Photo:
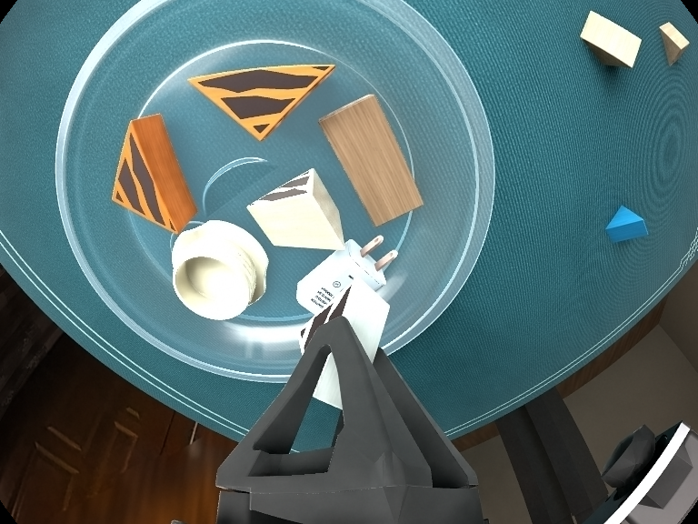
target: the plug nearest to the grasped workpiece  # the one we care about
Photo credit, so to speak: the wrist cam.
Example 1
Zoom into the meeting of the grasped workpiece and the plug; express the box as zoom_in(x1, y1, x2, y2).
zoom_in(280, 220, 430, 370)
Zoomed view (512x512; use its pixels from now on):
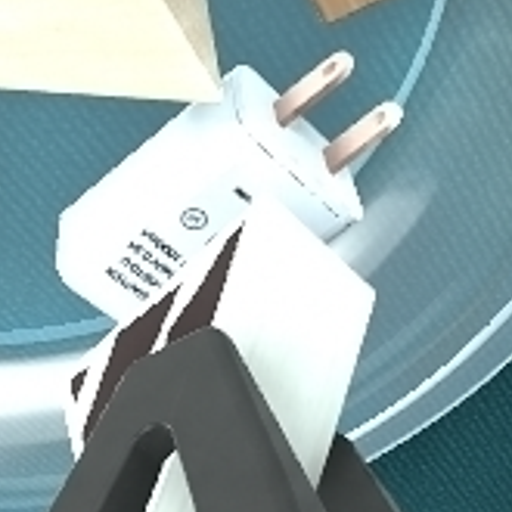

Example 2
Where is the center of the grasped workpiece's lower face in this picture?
(219, 335)

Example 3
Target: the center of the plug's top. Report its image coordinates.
(209, 253)

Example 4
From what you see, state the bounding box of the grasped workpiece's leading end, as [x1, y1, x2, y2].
[55, 188, 375, 459]

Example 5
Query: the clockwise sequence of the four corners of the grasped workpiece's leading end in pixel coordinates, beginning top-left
(55, 379), (265, 188), (375, 290), (180, 459)

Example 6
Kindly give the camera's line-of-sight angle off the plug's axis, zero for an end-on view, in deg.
39 degrees

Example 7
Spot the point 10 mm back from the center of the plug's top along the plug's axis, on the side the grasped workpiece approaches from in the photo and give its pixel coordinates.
(214, 295)

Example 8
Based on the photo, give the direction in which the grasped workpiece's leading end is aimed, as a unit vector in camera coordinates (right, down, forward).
[-0.29, -0.43, 0.86]

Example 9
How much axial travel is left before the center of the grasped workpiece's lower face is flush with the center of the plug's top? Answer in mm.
17 mm

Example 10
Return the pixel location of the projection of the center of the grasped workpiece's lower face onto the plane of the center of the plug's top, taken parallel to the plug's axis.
(211, 261)

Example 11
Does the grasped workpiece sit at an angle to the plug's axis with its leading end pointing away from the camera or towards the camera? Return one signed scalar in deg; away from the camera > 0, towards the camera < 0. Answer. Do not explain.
5

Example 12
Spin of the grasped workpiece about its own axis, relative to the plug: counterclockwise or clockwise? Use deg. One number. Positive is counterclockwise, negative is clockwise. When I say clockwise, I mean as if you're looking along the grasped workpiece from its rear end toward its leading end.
-3

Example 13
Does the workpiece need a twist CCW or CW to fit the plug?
It needs a 3° twist CCW.

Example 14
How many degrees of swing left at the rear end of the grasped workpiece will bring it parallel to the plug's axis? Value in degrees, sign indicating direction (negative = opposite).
12

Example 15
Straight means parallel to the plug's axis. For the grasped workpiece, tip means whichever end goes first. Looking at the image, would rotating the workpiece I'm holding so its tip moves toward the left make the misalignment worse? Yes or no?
Yes

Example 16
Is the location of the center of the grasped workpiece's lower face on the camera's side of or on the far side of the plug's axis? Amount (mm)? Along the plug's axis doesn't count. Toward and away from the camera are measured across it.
Far side, 2 mm

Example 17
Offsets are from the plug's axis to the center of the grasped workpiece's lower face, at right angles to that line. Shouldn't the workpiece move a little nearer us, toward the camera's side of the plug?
Yes

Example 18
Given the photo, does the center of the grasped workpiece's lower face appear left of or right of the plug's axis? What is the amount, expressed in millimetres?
0 mm

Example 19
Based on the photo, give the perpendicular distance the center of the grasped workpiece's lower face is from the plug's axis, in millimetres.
2 mm
